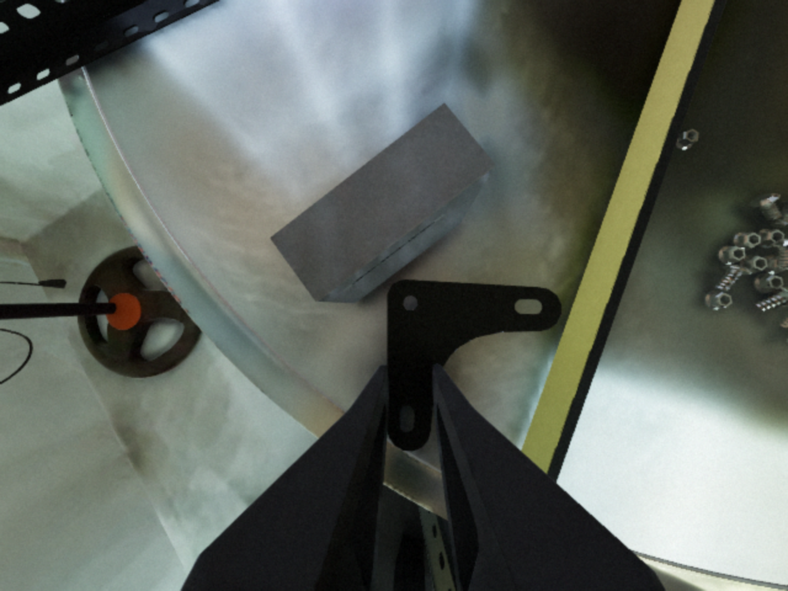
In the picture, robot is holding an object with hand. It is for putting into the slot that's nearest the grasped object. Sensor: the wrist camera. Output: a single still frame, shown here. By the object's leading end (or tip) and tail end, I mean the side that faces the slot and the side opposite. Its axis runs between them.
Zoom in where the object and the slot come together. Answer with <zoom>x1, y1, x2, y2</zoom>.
<zoom>250, 140, 530, 420</zoom>
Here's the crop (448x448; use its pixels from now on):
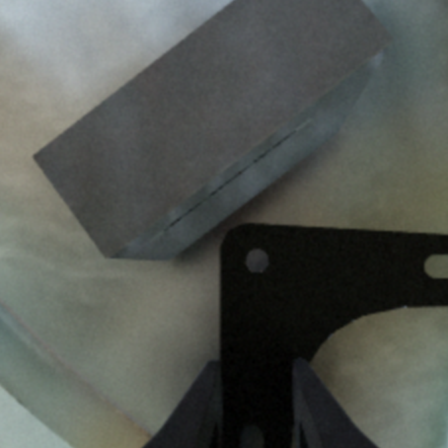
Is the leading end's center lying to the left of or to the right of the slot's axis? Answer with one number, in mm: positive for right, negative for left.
-8.5
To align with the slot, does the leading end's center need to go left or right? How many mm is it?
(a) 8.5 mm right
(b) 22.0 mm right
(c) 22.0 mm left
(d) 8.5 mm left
a
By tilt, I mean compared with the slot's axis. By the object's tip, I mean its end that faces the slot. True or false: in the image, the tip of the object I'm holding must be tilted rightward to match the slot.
True
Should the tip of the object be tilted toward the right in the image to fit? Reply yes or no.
yes
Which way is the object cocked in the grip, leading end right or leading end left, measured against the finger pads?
Left
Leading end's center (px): (228, 230)
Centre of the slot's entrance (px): (229, 180)
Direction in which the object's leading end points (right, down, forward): [-0.68, -0.73, 0.05]
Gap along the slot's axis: 10.9 mm
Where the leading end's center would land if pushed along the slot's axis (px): (205, 199)
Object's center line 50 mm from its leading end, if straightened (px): (341, 380)
